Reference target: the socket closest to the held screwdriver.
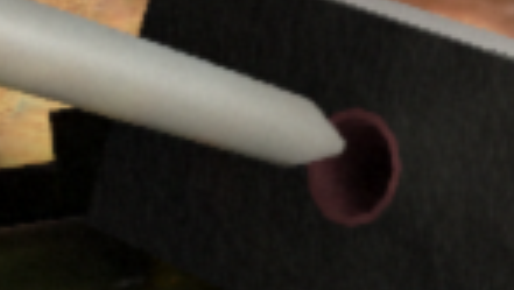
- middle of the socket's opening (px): [352, 166]
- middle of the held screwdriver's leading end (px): [335, 145]
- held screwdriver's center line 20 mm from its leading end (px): [215, 103]
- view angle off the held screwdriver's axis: 27°
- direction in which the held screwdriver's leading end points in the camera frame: [0.38, 0.23, 0.89]
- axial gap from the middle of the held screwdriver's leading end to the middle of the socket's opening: 3.7 mm
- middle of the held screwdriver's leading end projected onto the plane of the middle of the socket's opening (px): [362, 148]
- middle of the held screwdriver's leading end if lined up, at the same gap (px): [325, 164]
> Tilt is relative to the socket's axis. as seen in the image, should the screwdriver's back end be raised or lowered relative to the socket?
it should be lowered.
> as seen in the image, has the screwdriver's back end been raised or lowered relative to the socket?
it's been raised.
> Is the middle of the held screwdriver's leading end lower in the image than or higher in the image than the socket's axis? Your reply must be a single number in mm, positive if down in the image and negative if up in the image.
-1.6
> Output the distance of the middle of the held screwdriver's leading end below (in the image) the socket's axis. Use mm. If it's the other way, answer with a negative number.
-1.6
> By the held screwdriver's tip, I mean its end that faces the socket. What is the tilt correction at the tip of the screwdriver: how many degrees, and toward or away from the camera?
11° toward the camera
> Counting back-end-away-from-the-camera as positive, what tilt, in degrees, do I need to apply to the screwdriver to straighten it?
11 degrees
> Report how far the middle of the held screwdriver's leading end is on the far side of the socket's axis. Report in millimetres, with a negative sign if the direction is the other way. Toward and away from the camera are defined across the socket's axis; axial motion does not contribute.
-0.8
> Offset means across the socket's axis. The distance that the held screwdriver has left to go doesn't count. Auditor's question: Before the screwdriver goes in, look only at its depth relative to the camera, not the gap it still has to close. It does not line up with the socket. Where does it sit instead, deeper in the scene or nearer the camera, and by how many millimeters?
Nearer the camera, 0.8 mm
